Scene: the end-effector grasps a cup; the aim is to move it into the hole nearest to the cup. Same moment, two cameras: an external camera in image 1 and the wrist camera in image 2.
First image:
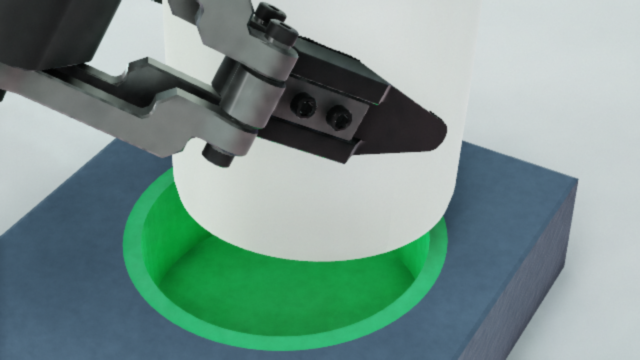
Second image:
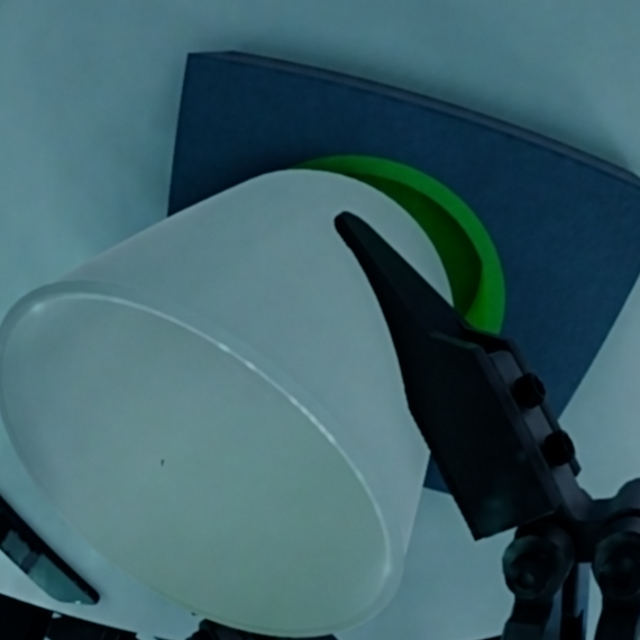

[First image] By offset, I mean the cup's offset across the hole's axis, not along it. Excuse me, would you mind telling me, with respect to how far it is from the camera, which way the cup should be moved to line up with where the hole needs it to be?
Nearer the camera

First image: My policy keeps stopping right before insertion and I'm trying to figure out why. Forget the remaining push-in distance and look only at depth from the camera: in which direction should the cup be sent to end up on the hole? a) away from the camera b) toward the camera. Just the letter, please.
b

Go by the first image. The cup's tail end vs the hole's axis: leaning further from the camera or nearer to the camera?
Further

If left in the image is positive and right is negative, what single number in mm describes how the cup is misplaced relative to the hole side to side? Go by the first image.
-8 mm
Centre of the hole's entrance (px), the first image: (285, 232)
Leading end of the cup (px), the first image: (314, 184)
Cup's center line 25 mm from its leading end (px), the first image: (317, 103)
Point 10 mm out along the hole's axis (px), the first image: (284, 204)
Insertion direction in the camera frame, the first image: [0.00, 0.78, 0.63]
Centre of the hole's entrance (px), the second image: (354, 303)
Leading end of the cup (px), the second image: (317, 301)
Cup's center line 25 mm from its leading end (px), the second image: (281, 347)
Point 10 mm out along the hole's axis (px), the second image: (348, 319)
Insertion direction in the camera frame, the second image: [0.20, -0.50, 0.84]
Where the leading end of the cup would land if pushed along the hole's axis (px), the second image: (325, 284)
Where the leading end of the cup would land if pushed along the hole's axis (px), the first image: (314, 216)
